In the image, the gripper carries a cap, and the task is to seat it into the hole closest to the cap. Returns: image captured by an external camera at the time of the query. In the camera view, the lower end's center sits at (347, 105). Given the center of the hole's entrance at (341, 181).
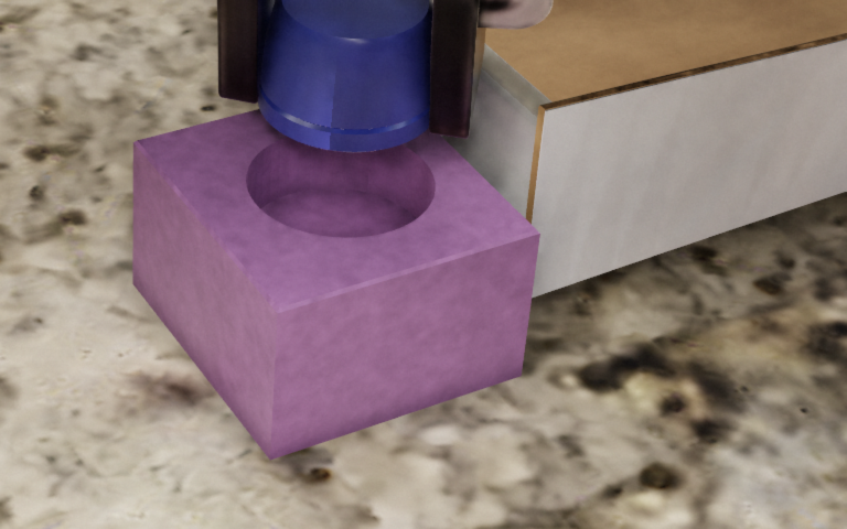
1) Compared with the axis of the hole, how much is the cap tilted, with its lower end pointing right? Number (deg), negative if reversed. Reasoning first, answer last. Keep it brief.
Lower end at (347, 105)
20 mm back along its center line: (354, 7)
If it were straight, that would be at (354, 6)
The difference has a component of 0.3 px left
At about 5.89 px/mm, that's 0.3 / 5.89 = 0.1 mm
Its upper end leans asin(0.1 / 20) = 0° that way
Answer: 0

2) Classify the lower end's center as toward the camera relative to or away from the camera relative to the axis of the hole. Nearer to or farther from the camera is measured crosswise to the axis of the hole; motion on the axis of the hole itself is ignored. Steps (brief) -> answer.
Lower end at (347, 105), hole at (341, 181)
Gap along the axis ≈ 7.6 mm
Pushed straight in, it lands at (345, 141)
Its miss has a component of 40.8 px away from the camera
Scale that way ≈ 3.24 px/mm
Offset = 40.8 / 3.24 = 12.6 mm
Answer: away
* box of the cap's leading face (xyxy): [257, 57, 437, 156]
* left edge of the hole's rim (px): (245, 175)
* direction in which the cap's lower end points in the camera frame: [-0.07, 0.79, 0.61]
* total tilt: 1 degree
